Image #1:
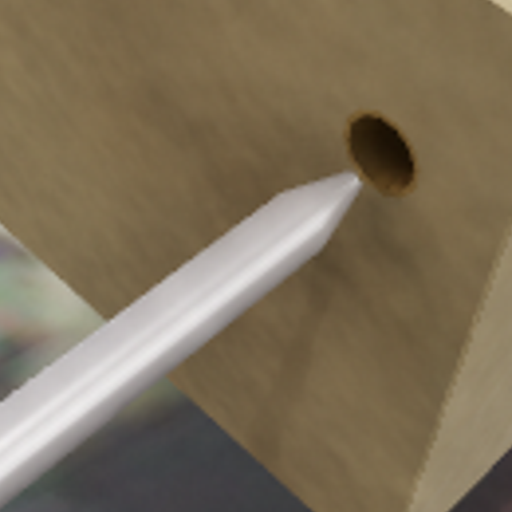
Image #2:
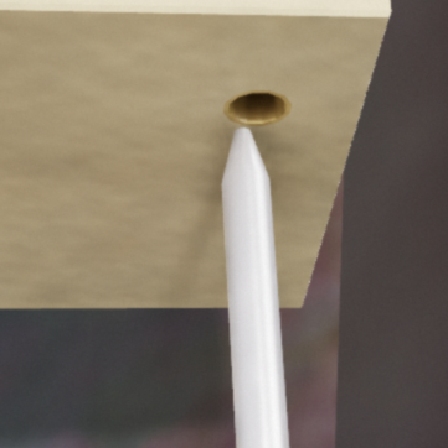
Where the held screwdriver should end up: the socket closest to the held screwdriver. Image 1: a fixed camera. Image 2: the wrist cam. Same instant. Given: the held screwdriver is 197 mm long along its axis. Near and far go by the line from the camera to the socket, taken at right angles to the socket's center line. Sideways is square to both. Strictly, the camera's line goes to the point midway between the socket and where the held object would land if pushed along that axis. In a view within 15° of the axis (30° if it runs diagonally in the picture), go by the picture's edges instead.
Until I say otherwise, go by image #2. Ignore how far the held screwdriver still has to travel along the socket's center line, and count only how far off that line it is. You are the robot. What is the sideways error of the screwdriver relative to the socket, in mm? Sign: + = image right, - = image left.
-1.8 mm

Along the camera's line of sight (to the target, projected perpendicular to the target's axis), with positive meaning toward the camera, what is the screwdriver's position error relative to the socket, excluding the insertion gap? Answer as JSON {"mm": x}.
{"mm": -3.2}

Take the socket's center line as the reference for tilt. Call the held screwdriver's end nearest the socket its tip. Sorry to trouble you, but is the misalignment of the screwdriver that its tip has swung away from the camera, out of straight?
No

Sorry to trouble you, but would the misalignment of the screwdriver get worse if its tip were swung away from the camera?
No

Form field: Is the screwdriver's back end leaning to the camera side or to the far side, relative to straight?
The back end leans 4° to the far side.
